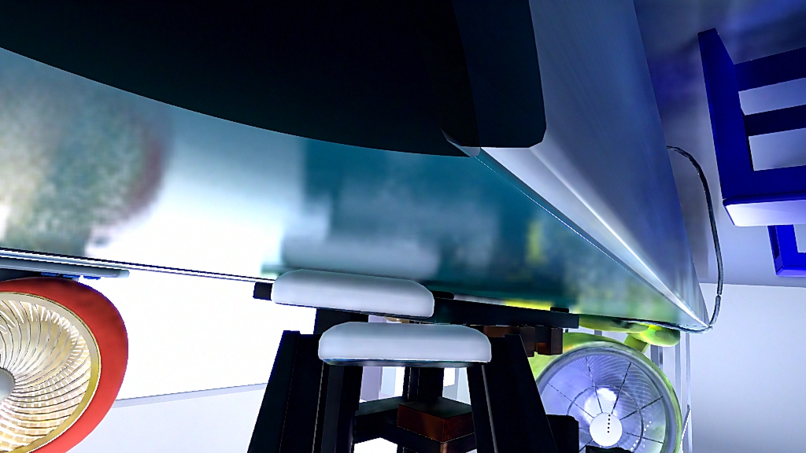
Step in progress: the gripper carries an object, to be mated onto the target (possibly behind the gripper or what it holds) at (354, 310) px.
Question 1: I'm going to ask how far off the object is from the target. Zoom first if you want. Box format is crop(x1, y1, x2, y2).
crop(240, 33, 660, 453)
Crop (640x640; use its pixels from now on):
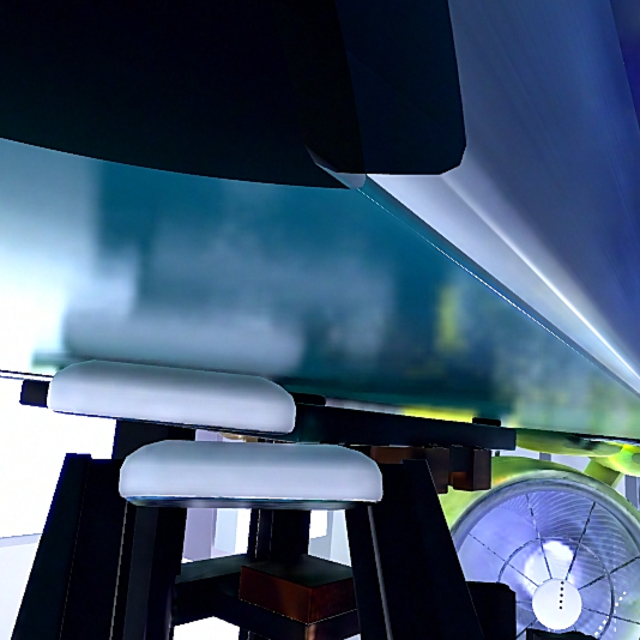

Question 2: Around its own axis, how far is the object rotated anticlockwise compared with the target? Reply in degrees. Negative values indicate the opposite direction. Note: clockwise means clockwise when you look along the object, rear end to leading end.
-1

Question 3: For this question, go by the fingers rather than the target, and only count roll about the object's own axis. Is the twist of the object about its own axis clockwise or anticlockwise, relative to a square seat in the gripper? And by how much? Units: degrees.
2 deg clockwise

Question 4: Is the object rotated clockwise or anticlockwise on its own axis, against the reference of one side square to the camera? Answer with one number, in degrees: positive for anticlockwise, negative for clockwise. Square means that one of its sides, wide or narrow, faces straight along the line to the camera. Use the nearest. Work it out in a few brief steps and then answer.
Across its leading end, its midline runs from (144, 446) to (347, 452)
Square to the camera, that would run from (145, 447) to (349, 451)
So it's rolled about 6° clockwise
Answer: -6

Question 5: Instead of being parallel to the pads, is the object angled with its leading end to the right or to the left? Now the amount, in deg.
0 deg

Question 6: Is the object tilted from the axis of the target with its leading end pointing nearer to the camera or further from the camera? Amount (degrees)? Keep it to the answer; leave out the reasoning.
11 deg further

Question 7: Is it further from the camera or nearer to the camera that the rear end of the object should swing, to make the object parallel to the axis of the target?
Further

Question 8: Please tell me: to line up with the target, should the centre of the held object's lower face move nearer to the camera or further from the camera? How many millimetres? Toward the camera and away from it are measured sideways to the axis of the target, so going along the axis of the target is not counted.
Can't tell exactly from this view: somewhere between 0.0 mm and 16.0 mm further. I'd look again from closer, or from another side.

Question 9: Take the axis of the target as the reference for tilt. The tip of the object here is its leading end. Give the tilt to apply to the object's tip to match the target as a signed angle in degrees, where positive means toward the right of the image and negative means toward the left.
+4°

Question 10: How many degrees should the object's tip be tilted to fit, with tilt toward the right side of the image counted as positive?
4°

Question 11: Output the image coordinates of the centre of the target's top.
(173, 422)

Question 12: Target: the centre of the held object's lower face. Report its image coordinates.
(247, 449)

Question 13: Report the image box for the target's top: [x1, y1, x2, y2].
[48, 410, 291, 435]

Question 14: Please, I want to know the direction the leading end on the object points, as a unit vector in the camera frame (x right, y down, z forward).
[0.02, -0.93, 0.36]

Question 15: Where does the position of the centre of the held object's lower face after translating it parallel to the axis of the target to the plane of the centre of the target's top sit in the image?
(249, 430)

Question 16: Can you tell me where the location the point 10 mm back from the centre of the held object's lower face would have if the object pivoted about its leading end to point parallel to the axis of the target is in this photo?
(242, 501)

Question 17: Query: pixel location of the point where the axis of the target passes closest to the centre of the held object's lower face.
(171, 440)
